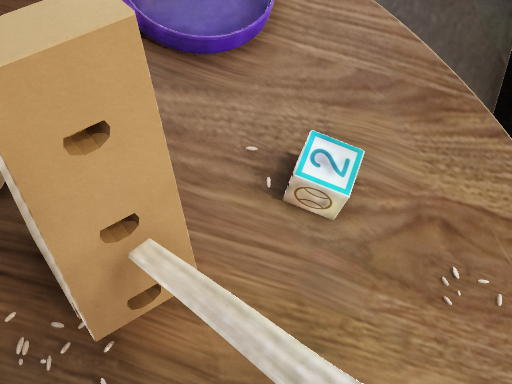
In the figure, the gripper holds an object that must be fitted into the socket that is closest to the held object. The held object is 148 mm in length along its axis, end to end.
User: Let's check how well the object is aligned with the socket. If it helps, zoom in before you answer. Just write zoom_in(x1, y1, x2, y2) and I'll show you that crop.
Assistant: zoom_in(80, 170, 270, 360)
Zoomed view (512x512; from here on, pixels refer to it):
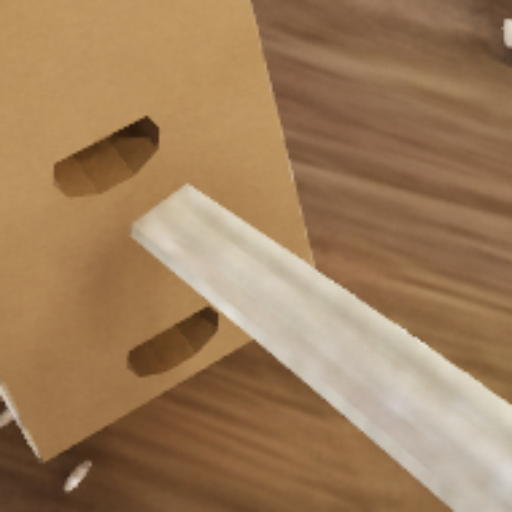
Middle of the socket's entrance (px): x=109, y=162
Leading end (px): x=163, y=212
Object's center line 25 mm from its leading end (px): x=289, y=307
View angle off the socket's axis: 47°
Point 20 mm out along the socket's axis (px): x=180, y=260
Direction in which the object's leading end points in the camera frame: [-0.70, -0.38, 0.61]
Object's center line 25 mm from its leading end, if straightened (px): x=261, y=345
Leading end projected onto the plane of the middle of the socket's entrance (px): x=120, y=154

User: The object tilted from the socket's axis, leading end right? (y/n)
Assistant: No

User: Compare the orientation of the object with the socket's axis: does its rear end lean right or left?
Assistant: Right

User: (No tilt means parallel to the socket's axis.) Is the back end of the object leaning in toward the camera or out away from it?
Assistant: toward

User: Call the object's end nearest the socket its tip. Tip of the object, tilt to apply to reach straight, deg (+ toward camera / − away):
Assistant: 4°
